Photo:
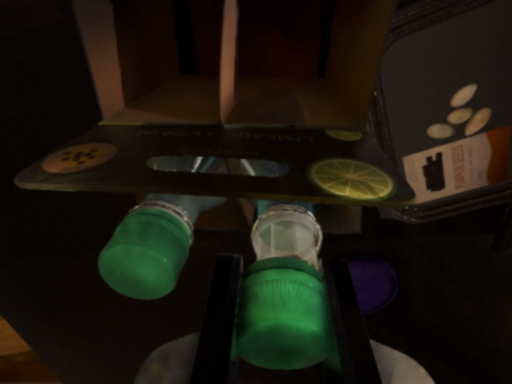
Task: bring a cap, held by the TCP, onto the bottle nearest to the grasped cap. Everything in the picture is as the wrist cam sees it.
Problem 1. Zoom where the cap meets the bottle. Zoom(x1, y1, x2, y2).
zoom(180, 190, 370, 380)
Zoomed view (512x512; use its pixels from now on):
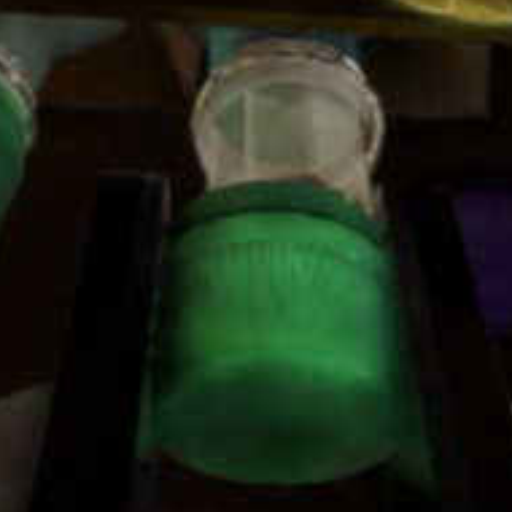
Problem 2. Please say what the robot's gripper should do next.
Tilt the cap's back end 5° closer to the camera, pivoting on its leading end. Shift the cap 2.5 mm right and 1.8 mm farther from the camera. Then push it straight on.
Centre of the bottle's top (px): (292, 229)
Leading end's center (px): (271, 253)
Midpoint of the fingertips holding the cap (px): (269, 231)
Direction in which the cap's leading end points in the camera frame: [0.04, -0.60, 0.80]
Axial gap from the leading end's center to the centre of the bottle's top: 5.0 mm
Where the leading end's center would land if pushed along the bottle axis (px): (270, 219)
